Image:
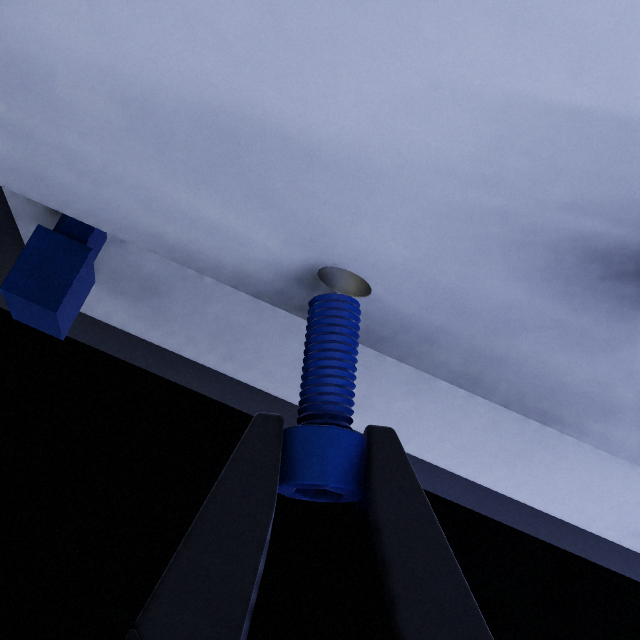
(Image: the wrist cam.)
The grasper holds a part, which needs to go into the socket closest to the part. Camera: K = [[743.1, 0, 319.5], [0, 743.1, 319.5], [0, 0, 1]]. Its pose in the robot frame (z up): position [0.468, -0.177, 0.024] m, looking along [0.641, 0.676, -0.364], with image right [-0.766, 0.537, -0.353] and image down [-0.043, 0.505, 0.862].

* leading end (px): (335, 304)
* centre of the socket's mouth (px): (344, 282)
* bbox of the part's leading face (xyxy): [308, 293, 361, 315]
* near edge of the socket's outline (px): (348, 271)
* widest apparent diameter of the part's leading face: 53 px
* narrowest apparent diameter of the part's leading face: 22 px
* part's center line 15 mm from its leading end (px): (326, 399)
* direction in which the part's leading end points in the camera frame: [0.09, -0.91, 0.39]
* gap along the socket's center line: 6 mm
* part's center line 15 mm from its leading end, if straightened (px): (299, 393)
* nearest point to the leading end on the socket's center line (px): (330, 315)
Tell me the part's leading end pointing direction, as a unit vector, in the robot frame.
[0.23, -0.15, -0.96]
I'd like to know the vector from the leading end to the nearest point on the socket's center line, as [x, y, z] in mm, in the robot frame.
[3.1, 3.3, 0.0]
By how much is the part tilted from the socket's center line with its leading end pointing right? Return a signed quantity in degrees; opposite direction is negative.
-15.5
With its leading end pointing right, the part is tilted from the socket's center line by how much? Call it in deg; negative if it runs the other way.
-15.5
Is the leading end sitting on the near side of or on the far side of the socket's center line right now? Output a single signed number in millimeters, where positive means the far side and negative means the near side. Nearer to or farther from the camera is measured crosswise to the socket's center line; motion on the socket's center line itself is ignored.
-5
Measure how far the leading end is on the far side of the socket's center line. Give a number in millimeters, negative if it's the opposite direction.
-5
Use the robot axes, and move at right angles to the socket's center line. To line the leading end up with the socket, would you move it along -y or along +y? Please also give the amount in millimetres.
3 mm +y
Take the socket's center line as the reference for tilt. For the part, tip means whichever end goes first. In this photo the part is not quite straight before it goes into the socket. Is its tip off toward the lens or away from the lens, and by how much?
Away from the lens, 2.7°
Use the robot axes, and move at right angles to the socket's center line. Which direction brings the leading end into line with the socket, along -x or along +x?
+x
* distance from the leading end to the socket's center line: 5 mm
